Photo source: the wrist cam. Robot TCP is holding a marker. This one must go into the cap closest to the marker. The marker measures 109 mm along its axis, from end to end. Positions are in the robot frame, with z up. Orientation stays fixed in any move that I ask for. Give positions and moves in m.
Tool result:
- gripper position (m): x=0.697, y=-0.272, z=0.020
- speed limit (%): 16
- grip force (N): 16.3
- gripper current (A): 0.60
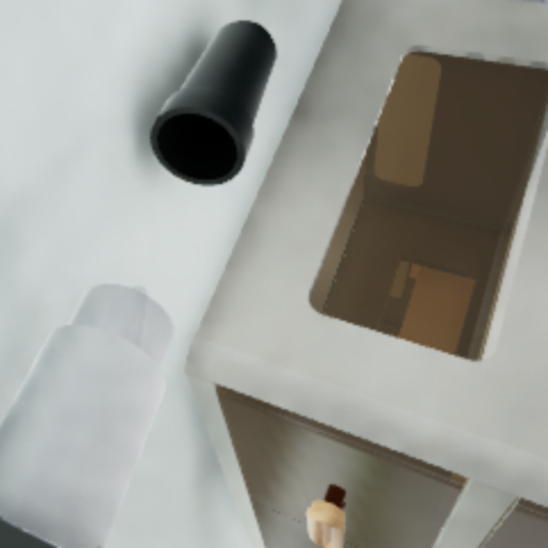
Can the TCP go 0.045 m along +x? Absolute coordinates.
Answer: x=0.742, y=-0.272, z=0.020
